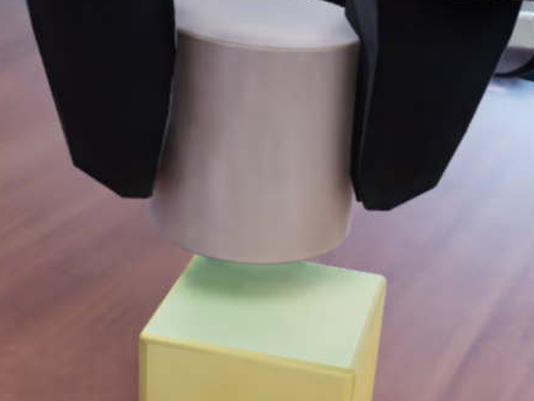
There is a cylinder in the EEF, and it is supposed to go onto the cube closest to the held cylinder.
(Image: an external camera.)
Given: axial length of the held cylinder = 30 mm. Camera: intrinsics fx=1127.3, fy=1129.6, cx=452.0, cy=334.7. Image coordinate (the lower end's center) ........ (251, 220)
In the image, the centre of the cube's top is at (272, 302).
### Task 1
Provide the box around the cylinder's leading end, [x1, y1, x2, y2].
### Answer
[149, 180, 349, 265]
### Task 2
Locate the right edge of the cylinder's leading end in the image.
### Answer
(349, 228)
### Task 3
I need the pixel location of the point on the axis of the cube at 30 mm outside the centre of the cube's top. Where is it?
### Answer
(286, 104)
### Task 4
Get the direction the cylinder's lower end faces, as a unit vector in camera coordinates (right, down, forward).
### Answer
[-0.14, 0.86, 0.49]
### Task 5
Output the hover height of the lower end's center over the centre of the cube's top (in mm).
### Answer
8.5 mm
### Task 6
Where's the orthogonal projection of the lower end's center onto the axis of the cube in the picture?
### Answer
(275, 250)
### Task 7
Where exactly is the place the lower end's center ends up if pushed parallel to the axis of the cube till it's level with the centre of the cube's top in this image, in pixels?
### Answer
(248, 271)
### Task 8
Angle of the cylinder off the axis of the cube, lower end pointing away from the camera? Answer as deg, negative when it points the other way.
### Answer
-1
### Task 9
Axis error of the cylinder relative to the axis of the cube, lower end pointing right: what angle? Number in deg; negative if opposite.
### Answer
0
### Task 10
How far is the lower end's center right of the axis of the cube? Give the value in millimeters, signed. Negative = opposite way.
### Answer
-3.8
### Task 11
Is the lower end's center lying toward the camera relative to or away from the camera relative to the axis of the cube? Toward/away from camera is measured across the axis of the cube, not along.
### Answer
away
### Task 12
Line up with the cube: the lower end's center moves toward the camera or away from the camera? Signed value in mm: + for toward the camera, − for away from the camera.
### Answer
8.8
